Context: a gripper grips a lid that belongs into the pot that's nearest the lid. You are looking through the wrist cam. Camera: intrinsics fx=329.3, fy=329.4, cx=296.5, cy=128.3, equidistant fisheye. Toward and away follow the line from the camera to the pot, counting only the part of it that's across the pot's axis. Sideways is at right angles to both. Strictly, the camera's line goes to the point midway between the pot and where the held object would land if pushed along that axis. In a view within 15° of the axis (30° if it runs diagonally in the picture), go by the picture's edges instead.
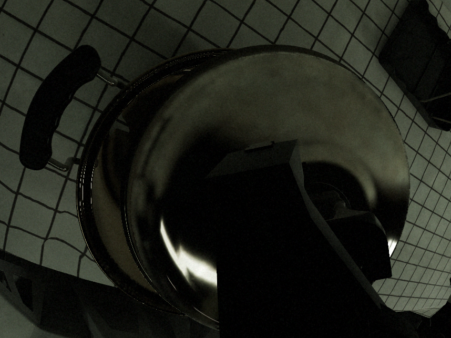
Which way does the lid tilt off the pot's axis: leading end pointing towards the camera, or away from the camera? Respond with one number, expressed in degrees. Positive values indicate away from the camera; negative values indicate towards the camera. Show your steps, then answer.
If it were straight, the lid would be seen about 37° from end-on
It's seen about 29° from end-on
Its tail end leans 37 - 29 = 8° towards the camera, so its leading end points away from the camera
So: 8
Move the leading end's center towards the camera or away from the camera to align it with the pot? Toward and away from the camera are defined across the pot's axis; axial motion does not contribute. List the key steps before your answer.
Leading end at (282, 204), pot at (228, 201)
Gap along the axis ≈ 36.0 mm
Pushed straight in, it lands at (259, 187)
Its miss has a component of 13.7 px away from the camera
Scale that way ≈ 1.11 px/mm
Offset = 13.7 / 1.11 = 12.3 mm
So: Towards
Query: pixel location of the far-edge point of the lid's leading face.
(362, 276)
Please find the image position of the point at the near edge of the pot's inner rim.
(119, 98)
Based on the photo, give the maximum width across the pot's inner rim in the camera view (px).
274 px
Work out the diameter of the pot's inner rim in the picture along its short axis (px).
248 px
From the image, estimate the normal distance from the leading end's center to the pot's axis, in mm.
27.2 mm
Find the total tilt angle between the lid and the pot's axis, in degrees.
9 deg
